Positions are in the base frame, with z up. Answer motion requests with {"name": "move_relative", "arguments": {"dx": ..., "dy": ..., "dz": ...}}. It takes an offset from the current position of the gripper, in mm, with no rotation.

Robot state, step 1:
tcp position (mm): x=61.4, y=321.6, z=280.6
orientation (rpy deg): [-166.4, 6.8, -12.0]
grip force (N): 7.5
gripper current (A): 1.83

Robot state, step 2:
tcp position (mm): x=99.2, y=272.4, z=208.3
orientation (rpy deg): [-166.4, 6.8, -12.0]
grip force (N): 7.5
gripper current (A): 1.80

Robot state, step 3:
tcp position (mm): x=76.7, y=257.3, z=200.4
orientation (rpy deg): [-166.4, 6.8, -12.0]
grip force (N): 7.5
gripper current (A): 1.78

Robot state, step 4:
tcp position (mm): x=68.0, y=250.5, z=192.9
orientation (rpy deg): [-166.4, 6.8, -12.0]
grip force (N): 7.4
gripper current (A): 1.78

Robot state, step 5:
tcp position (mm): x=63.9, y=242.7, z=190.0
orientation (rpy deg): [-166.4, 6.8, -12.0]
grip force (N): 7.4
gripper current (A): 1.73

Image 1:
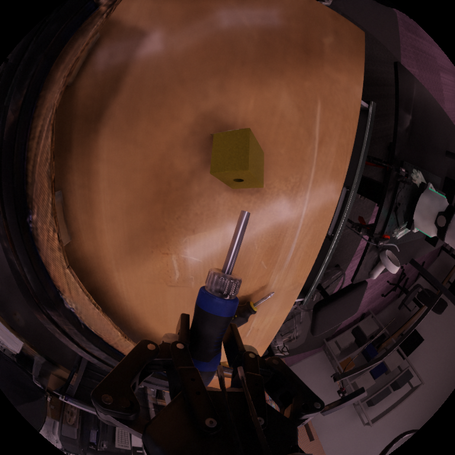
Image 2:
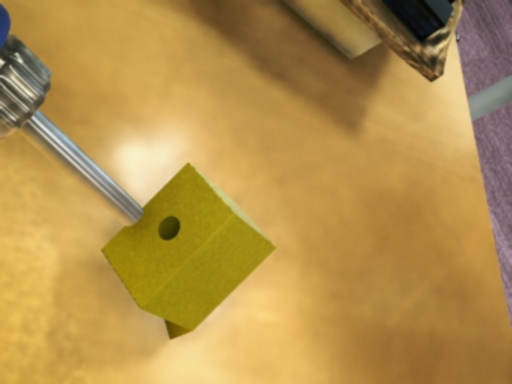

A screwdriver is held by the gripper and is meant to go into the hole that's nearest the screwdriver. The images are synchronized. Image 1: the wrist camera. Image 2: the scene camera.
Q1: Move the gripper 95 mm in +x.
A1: {"name": "move_relative", "arguments": {"dx": 95.0, "dy": 0.0, "dz": 0.0}}
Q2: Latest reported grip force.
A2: 7.4 N
